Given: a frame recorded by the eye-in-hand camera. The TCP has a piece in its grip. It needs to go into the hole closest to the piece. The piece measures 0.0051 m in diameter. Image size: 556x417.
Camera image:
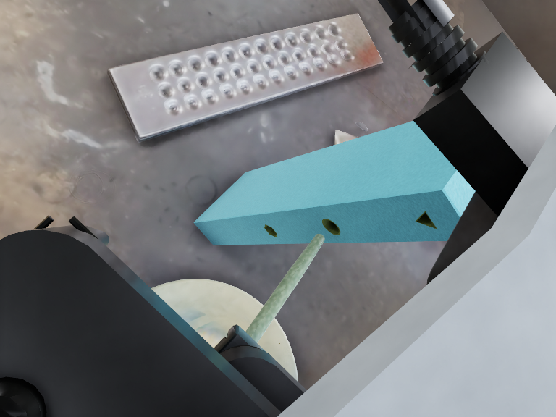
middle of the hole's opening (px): (331, 226)
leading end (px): (321, 236)
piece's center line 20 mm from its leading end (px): (297, 271)
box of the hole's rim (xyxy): [323, 219, 339, 234]
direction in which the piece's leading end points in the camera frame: [0.49, -0.59, 0.64]
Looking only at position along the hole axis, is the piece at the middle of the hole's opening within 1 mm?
no
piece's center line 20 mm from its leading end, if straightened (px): (289, 273)
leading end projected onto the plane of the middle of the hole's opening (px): (329, 226)
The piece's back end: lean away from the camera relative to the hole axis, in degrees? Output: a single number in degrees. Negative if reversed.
-14
